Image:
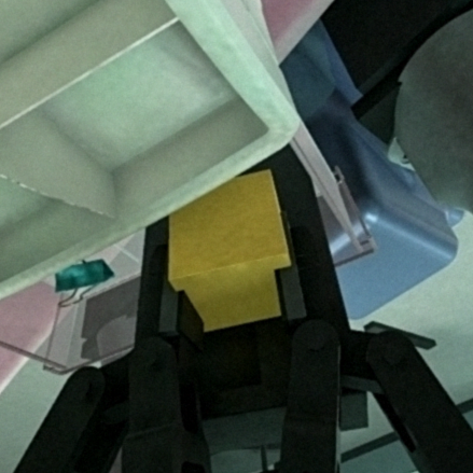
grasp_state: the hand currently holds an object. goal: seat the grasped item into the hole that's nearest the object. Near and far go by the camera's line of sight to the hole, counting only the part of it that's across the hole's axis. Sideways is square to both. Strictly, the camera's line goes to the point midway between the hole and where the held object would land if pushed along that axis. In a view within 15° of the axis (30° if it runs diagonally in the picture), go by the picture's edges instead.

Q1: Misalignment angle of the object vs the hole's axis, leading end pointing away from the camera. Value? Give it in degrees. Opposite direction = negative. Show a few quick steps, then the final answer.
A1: If it were straight, the object would be seen about 34° from end-on
It's seen about 33° from end-on
Its back end leans 34 - 33 = 1° towards the camera, so its leading end points away from the camera
So: +1

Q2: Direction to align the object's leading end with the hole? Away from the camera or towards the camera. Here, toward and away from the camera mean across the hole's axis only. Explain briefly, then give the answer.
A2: Leading end at (247, 278), hole at (204, 338)
Gap along the axis ≈ 2.5 mm
Pushed straight in, it lands at (248, 281)
Its miss has a component of 27.3 px away from the camera
Scale that way ≈ 2.41 px/mm
Offset = 27.3 / 2.41 = 11.3 mm
So: towards

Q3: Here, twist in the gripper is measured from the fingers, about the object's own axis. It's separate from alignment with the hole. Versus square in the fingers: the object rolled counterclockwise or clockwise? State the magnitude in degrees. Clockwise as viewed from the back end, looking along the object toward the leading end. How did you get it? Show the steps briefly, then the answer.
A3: Across its leading end, its midline runs from (201, 288) to (293, 268)
Square in the fingers, that would run from (201, 284) to (294, 272)
So it's rolled about 6° counterclockwise
So: counterclockwise, 6°

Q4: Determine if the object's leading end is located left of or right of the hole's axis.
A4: right

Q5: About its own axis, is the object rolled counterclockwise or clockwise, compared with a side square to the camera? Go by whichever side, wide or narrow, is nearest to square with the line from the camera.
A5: clockwise

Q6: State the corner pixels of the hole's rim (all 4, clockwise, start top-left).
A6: (156, 301), (251, 282), (261, 383), (149, 403)

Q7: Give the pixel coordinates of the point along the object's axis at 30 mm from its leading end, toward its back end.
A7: (227, 230)

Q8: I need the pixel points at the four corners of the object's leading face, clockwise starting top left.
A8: (199, 250), (285, 230), (302, 311), (203, 332)

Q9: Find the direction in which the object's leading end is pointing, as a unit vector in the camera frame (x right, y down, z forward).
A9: [0.19, 0.65, 0.73]
